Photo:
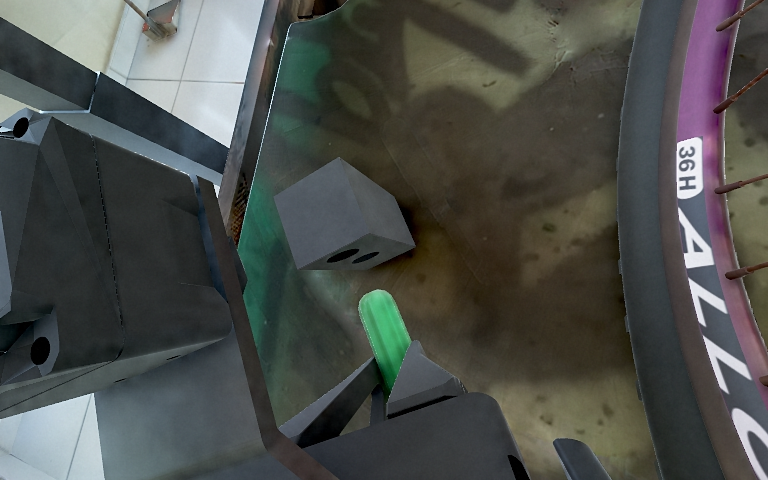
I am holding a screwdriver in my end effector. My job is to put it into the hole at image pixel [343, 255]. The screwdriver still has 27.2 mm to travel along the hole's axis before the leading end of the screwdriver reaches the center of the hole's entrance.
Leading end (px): [370, 291]
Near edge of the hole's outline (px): [341, 252]
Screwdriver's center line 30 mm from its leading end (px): [393, 348]
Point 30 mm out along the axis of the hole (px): [360, 303]
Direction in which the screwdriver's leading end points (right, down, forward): [-0.38, -0.89, 0.25]
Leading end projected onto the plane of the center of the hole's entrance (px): [352, 244]
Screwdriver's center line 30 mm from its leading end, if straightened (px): [392, 348]
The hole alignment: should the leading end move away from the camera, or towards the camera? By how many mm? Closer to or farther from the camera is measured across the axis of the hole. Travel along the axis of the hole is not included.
Can't tell exactly from this view: probably between 11 mm away and 23 mm away. A closer look or another angle would help.
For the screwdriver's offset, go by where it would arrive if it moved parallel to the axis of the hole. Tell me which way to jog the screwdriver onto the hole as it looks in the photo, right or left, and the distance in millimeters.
Left, 7 millimeters
